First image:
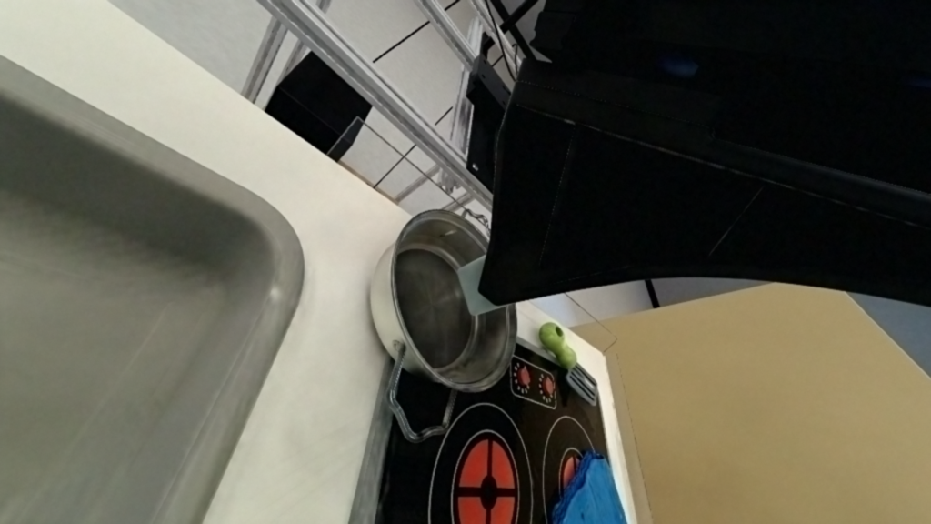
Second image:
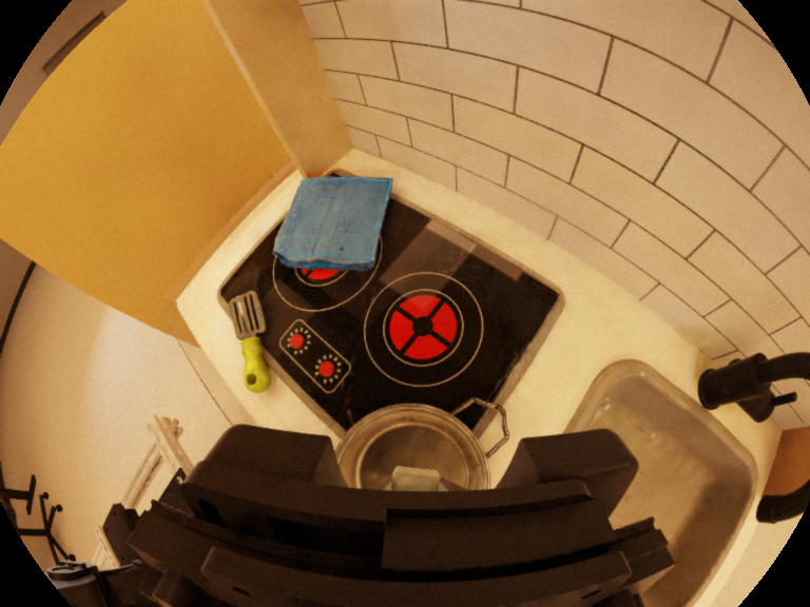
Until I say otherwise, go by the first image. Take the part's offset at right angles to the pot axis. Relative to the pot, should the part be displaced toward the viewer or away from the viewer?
Away from the viewer
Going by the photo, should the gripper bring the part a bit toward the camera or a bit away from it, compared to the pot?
A bit away from the camera, 6.6 mm.
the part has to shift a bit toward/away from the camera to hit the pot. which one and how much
away, 6.6 mm
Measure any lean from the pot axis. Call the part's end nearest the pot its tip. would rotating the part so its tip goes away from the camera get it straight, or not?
no
